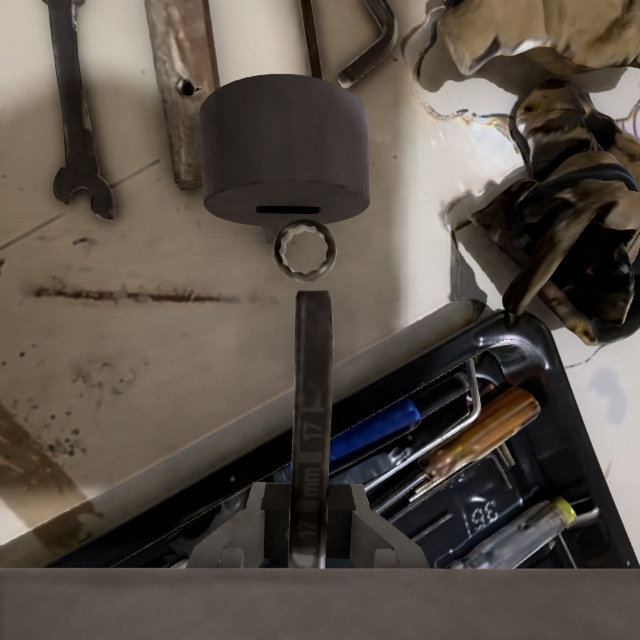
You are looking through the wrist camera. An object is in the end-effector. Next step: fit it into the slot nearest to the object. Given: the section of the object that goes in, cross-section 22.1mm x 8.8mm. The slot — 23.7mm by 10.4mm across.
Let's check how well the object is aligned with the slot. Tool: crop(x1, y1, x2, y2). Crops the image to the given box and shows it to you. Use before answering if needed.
crop(110, 100, 470, 460)
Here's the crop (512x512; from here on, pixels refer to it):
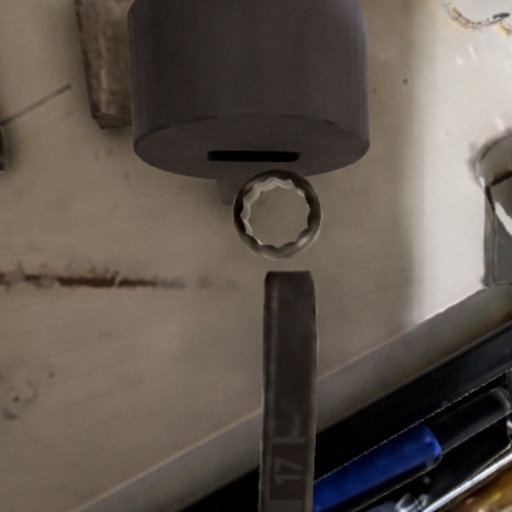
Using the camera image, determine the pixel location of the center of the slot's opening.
(254, 156)
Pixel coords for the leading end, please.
(278, 171)
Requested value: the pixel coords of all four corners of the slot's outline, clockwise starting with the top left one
(207, 150), (303, 151), (296, 162), (207, 161)
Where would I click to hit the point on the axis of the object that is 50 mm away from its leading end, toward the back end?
(273, 370)
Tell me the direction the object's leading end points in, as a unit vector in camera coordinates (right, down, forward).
[0.03, -1.00, -0.05]
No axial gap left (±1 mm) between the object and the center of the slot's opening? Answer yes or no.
No
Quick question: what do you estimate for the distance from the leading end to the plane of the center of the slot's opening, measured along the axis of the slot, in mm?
5 mm
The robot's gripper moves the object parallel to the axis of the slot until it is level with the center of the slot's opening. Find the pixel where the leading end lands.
(277, 151)
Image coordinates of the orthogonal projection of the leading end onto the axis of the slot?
(255, 175)
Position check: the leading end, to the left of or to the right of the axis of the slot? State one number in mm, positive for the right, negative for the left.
6
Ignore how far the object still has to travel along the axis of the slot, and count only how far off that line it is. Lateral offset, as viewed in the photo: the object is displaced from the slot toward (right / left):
Right
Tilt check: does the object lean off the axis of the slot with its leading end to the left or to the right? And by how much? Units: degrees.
Right, 4°
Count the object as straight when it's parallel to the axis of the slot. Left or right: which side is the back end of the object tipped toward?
Left
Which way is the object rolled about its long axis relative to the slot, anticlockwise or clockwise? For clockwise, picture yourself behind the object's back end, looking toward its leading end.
Anticlockwise
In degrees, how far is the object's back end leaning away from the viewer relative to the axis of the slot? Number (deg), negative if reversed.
-1
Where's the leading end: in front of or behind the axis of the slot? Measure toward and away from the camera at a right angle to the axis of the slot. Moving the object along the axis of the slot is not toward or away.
In front
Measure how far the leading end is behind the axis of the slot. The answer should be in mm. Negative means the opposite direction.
-5
